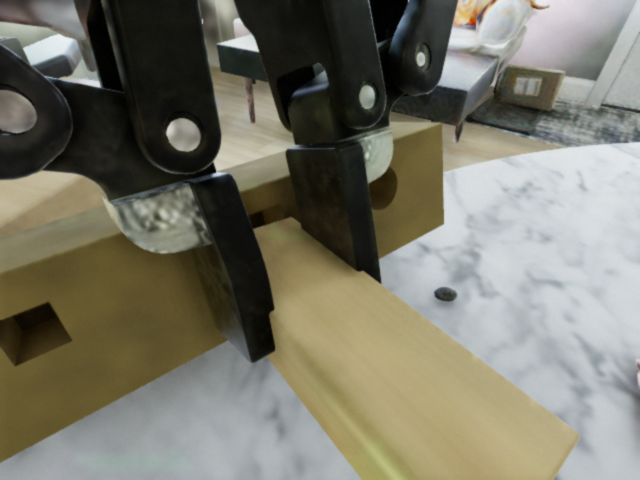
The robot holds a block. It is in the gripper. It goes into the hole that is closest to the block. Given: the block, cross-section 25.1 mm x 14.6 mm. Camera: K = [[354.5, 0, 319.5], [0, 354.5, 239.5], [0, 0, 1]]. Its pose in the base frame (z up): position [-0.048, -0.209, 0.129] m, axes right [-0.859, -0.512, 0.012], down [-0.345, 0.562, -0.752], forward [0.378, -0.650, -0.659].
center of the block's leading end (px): (253, 250)
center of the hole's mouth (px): (246, 244)
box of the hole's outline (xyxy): [192, 203, 291, 287]
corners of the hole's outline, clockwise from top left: (192, 236), (280, 203), (291, 250), (211, 287)
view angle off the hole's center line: 29°
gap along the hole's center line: 4.3 mm
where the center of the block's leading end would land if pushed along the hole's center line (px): (247, 246)
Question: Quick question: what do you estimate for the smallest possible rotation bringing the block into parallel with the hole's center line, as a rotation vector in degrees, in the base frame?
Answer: [5, 13, -2]
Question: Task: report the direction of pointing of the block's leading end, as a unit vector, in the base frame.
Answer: [0.93, -0.36, -0.07]
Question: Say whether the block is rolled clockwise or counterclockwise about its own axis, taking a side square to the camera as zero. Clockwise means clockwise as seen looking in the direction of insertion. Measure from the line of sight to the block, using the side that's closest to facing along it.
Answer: clockwise
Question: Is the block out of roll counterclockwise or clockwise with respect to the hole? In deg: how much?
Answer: clockwise, 7°
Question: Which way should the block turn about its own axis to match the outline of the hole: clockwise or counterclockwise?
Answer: counterclockwise
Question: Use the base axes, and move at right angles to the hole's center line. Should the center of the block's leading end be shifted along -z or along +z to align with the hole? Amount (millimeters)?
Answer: +z, 0.6 mm
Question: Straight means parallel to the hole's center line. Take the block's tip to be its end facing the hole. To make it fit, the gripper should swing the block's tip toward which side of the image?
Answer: Right
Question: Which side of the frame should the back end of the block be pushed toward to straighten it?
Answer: Left
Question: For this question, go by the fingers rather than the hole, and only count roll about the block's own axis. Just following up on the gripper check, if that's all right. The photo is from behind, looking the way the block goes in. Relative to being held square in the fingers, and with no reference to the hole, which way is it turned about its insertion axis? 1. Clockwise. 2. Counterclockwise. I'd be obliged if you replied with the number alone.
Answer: 1
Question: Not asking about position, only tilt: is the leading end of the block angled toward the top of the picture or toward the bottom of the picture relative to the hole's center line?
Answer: up
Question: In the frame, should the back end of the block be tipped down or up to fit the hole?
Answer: up
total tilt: 14°
